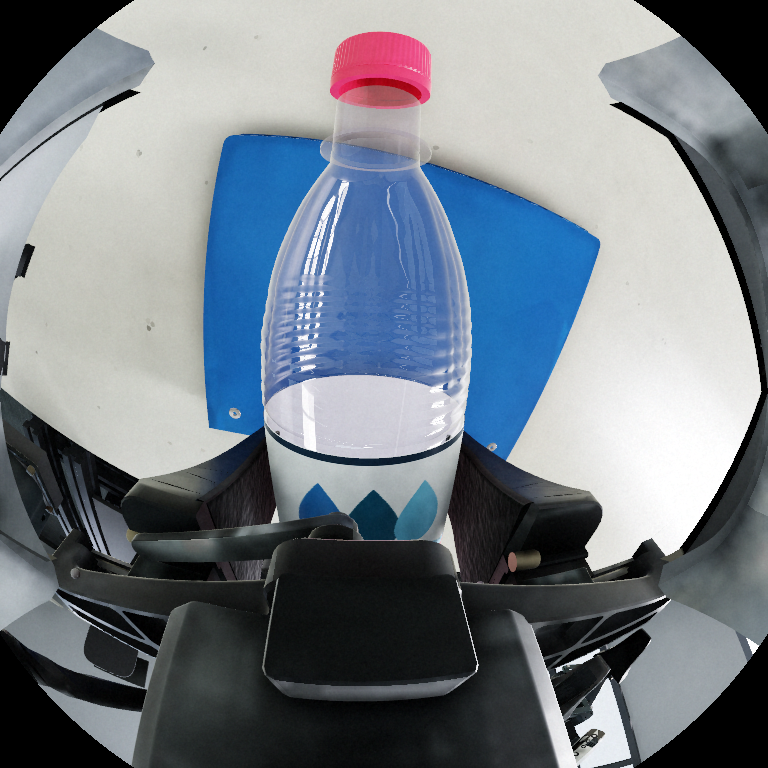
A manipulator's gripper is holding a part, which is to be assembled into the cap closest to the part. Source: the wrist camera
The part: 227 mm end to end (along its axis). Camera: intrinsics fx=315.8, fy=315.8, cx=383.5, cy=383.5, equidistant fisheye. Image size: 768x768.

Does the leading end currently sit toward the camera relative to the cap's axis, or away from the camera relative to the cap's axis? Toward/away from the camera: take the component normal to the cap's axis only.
Toward

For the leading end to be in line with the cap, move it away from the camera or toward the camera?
Away

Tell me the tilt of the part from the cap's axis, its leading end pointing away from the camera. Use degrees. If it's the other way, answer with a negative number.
11

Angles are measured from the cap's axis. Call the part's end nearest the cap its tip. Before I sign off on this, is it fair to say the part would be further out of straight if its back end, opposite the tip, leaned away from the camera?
No

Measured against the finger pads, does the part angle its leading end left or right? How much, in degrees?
0 degrees
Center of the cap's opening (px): (380, 93)
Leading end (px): (378, 106)
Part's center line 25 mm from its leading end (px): (374, 176)
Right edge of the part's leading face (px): (420, 110)
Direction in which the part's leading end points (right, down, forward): [0.05, -0.95, -0.32]
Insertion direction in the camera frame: [0.06, -0.87, -0.49]
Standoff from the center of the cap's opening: 0.0070 m
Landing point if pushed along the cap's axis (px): (380, 88)
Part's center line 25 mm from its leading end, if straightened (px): (373, 180)
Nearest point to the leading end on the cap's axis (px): (378, 111)
